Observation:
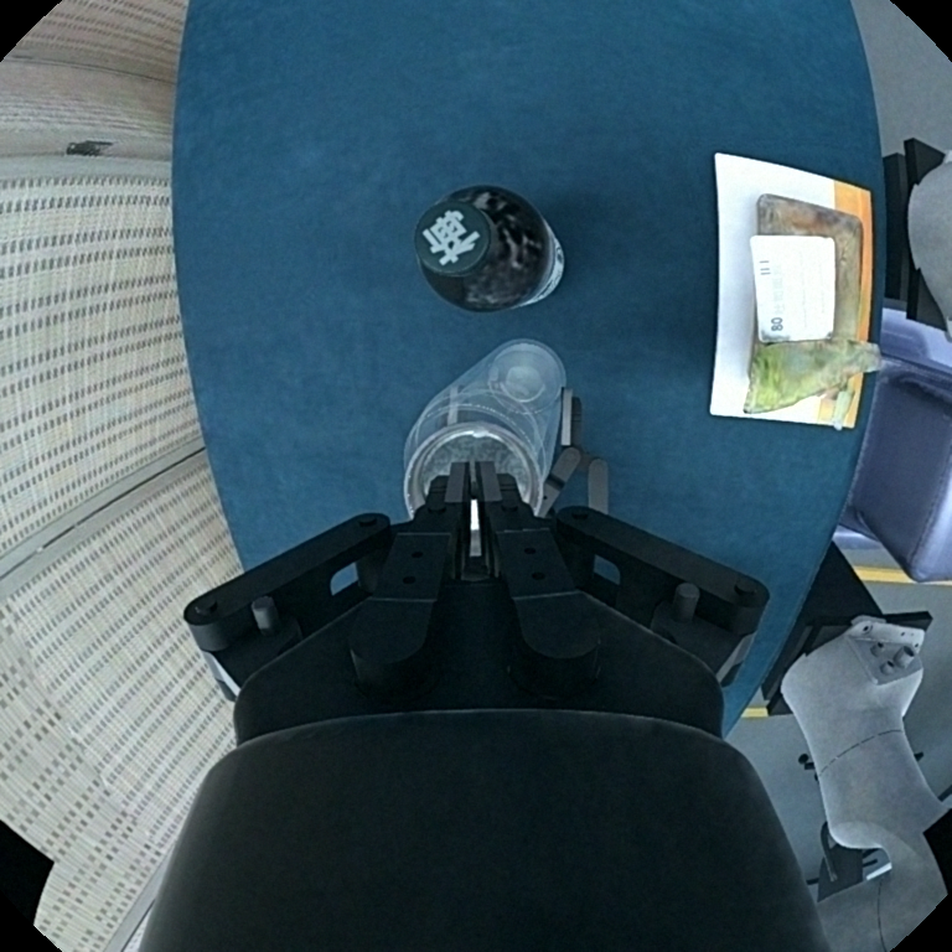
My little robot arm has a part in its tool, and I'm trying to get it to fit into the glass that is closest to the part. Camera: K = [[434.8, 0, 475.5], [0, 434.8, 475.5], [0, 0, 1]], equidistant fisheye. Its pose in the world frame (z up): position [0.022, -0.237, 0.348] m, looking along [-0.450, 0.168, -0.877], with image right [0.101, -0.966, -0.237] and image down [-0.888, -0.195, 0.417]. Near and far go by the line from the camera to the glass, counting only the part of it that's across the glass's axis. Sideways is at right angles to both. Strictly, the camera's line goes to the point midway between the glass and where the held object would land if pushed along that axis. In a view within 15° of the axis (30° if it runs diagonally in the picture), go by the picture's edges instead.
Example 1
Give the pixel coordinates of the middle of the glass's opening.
(469, 470)
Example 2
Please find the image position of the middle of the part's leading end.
(473, 477)
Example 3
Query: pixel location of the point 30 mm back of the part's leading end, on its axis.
(473, 498)
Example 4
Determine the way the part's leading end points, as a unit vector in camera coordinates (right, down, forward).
[-0.01, -0.24, 0.97]
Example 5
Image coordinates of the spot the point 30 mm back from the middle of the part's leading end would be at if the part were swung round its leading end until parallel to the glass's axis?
(452, 513)
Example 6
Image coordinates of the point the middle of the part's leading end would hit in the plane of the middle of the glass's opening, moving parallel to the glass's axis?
(478, 469)
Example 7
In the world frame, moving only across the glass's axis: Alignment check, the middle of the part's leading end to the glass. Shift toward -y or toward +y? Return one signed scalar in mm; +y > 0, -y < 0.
3.6
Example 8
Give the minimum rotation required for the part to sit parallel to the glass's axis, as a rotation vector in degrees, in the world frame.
[-13, -13, 0]
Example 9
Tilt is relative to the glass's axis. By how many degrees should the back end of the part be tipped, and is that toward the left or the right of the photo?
7°, toward the left.
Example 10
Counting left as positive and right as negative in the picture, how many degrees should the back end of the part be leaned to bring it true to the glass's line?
7°
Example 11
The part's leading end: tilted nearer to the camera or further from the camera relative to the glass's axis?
further
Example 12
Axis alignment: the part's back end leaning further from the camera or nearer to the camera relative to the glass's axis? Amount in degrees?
nearer, 17°
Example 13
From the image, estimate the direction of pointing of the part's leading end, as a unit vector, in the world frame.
[-0.22, 0.22, -0.95]
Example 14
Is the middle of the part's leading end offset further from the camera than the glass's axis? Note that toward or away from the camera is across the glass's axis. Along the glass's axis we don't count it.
no
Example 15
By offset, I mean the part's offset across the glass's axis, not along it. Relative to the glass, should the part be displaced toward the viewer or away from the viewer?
Away from the viewer
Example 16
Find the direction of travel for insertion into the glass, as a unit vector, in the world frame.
[0.00, 0.00, -1.00]
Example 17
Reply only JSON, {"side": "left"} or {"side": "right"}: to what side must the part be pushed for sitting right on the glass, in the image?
{"side": "left"}
